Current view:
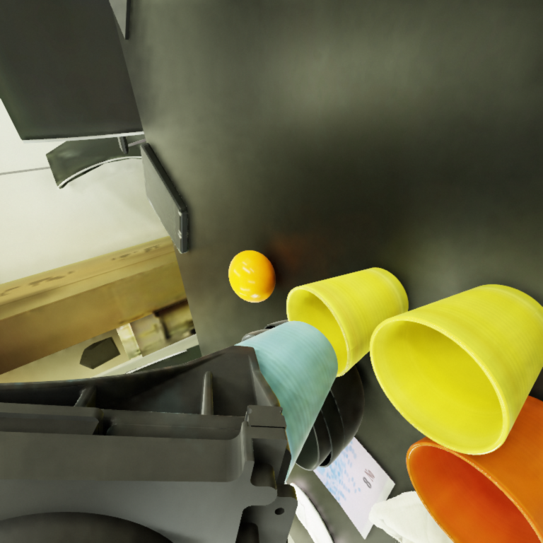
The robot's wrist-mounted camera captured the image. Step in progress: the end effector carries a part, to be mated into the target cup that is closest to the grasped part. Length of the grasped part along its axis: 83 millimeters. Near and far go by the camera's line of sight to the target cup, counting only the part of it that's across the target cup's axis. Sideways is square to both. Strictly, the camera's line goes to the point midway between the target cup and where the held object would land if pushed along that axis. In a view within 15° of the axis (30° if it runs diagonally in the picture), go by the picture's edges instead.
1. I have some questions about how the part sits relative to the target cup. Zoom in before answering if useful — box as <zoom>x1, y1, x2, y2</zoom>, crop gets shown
<zoom>230, 260, 450, 480</zoom>
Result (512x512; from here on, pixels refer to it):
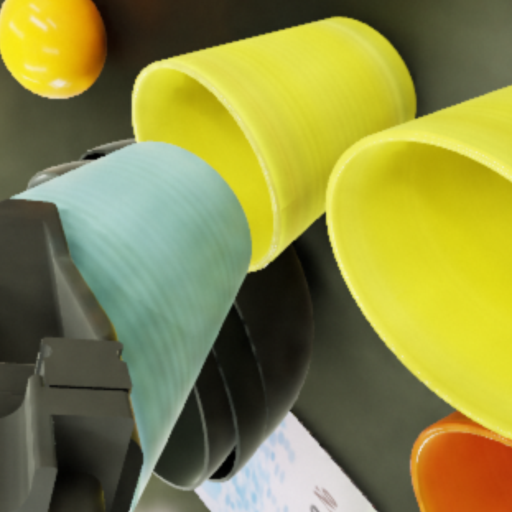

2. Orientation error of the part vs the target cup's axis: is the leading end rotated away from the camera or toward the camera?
Away

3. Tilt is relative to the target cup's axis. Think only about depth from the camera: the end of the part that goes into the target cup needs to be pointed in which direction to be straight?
Toward the camera

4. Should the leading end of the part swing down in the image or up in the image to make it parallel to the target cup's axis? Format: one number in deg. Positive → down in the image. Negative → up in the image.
9.3

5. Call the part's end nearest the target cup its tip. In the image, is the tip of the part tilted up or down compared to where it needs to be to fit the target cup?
up

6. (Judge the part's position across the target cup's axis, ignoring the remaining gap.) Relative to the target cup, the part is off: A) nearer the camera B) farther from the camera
A

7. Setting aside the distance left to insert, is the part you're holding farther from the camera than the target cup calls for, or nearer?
Nearer
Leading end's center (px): (173, 219)
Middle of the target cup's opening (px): (196, 166)
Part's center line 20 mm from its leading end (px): (140, 251)
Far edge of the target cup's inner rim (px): (157, 190)
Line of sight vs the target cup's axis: 61.3 degrees
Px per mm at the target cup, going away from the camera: 1.4
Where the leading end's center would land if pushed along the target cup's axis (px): (225, 190)
